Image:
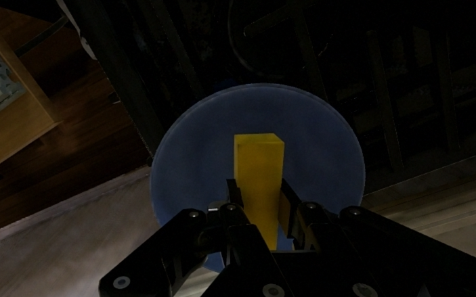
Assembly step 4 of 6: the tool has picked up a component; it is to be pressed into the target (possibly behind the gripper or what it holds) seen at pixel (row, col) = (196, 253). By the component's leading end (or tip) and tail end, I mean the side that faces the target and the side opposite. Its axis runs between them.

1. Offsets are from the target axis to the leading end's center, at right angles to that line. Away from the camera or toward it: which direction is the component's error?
Toward the camera.
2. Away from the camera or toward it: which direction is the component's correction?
Away from the camera.
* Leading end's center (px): [252, 190]
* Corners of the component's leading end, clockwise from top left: [234, 134], [274, 133], [267, 238], [233, 238]
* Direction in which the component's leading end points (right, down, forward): [0.04, -0.37, 0.93]
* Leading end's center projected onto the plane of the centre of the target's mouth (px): [249, 179]
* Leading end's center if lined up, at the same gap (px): [257, 208]
